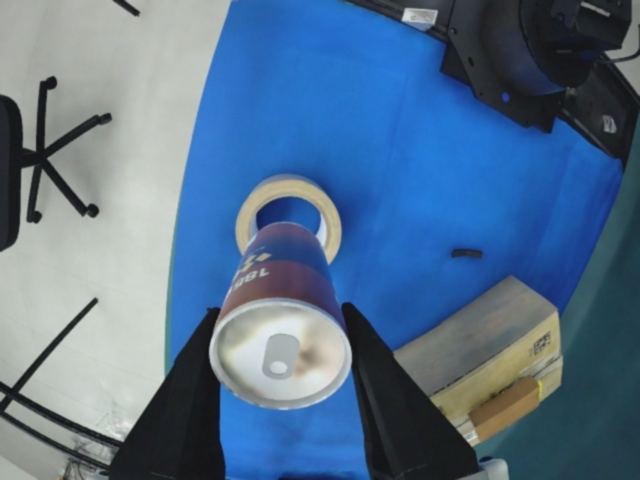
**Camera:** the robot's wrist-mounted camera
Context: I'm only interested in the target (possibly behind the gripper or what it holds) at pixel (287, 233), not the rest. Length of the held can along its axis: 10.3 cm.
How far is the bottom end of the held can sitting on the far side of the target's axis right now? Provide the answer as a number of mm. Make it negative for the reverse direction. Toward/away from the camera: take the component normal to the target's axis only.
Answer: -16.2
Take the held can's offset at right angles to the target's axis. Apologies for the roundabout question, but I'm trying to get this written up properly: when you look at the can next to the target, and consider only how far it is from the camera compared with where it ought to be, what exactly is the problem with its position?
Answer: It's too close to the camera
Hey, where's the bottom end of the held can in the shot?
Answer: (285, 258)
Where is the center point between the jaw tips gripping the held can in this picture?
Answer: (281, 316)
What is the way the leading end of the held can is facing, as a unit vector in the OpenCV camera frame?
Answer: [-0.09, -0.30, 0.95]
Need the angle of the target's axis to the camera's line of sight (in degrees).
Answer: 17.6°
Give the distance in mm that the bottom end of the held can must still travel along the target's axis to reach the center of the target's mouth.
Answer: Can't tell exactly from this far: probably 82 to 114 mm. A closer look would settle it.
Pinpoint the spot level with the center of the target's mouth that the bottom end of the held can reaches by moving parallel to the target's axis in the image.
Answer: (286, 217)
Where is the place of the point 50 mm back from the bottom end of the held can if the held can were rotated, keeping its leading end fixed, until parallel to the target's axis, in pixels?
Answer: (283, 296)
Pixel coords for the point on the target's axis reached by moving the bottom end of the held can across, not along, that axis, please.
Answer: (286, 281)
